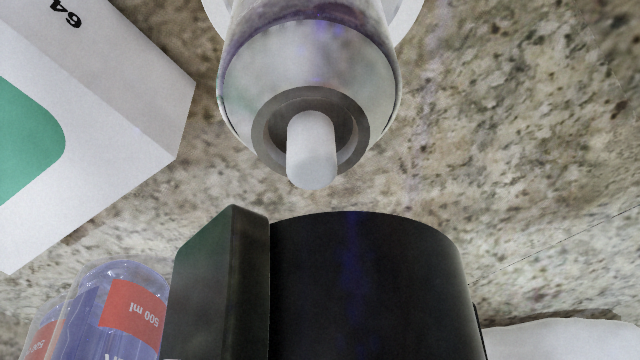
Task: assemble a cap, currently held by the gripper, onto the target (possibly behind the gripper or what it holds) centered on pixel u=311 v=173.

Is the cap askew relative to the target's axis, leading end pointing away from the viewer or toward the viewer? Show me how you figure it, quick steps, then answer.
If it were straight, the cap would be seen about 53° from end-on
It's seen about 64° from end-on
Its back end leans 64 - 53 = 11° away from the viewer, so its leading end points toward the viewer
=> Toward
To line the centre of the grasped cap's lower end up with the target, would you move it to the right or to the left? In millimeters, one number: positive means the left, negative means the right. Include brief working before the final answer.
Leading end at (336, 279), target at (311, 173)
Gap along the axis ≈ 23.9 mm
Pushed straight on, it lands at (330, 199)
Its miss has a component of 17.7 px to the right
Scale that way ≈ 4.22 px/mm
Offset = 17.7 / 4.22 = 4.2 mm
=> 4.2
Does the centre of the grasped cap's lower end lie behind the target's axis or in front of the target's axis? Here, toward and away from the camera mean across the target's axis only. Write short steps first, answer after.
Leading end at (336, 279), target at (311, 173)
Gap along the axis ≈ 23.9 mm
Pushed straight on, it lands at (330, 199)
Its miss has a component of 26.1 px away from the viewer
Scale that way ≈ 3.09 px/mm
Offset = 26.1 / 3.09 = 8.4 mm
=> Behind
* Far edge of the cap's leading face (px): (336, 326)
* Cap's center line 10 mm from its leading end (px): (339, 325)
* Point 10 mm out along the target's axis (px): (312, 204)
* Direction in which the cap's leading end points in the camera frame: [-0.05, -0.79, 0.61]
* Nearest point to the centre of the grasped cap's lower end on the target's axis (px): (314, 254)
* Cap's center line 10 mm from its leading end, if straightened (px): (339, 321)
